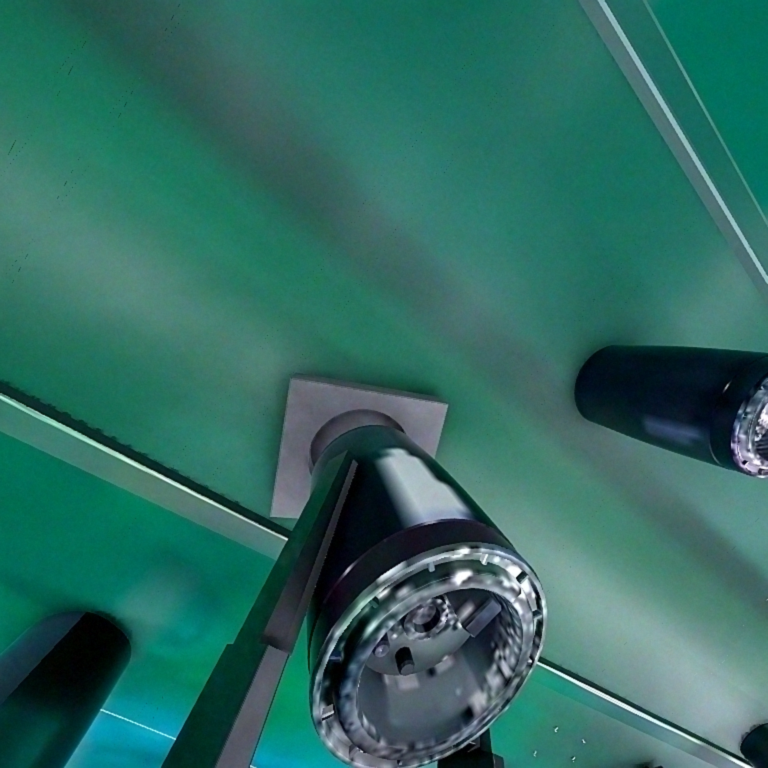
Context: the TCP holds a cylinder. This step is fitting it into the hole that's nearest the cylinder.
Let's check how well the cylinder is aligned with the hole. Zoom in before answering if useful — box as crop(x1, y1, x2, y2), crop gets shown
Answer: crop(130, 358, 540, 768)
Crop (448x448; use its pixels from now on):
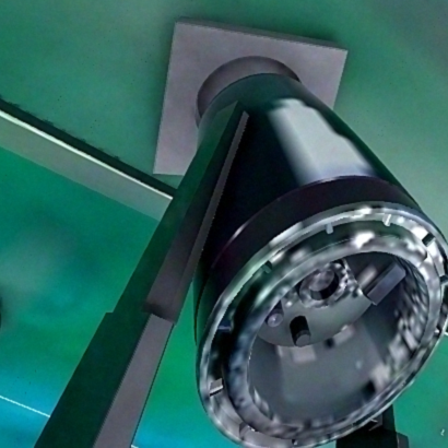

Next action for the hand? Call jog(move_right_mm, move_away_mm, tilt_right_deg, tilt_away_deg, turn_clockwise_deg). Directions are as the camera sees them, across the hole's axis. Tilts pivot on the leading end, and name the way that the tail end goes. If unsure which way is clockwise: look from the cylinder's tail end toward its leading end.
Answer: jog(-3.6, -2.2, -6, 2, 0)

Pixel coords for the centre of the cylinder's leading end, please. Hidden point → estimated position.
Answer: [263, 133]

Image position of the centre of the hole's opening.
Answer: [252, 109]

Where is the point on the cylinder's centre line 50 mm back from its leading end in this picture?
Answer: [290, 202]

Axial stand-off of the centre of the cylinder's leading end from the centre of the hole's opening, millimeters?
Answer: 24.3 mm

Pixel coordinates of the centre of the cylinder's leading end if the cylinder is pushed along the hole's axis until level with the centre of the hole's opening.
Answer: [258, 111]

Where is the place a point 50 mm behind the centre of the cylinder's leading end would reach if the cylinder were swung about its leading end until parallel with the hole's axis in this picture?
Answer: [277, 209]
